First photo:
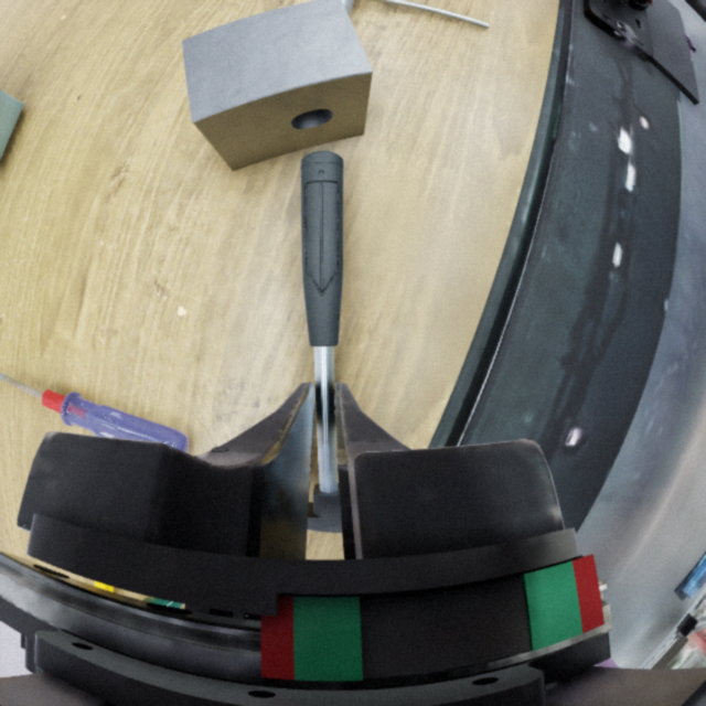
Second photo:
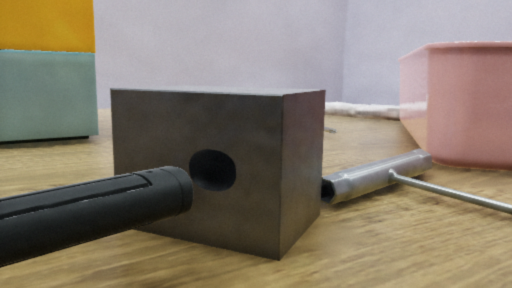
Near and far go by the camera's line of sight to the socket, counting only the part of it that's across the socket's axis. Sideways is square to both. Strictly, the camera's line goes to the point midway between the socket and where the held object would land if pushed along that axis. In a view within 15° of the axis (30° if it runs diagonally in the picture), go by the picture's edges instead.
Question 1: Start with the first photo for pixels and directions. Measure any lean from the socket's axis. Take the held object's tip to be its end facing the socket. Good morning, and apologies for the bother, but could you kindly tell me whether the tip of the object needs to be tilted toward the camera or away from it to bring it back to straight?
Toward
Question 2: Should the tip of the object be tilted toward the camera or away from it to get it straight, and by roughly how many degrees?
Toward the camera, 2°
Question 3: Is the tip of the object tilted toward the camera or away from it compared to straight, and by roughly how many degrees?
Away from the camera, 2°
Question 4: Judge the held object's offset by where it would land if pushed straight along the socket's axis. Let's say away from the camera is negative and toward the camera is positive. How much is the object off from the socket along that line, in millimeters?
-1.7 mm
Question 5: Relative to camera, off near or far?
Far
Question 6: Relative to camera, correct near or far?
Near
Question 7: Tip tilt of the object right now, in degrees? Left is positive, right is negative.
-15°
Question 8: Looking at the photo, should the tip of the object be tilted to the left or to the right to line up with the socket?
To the left.
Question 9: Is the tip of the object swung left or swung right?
It's swung right.
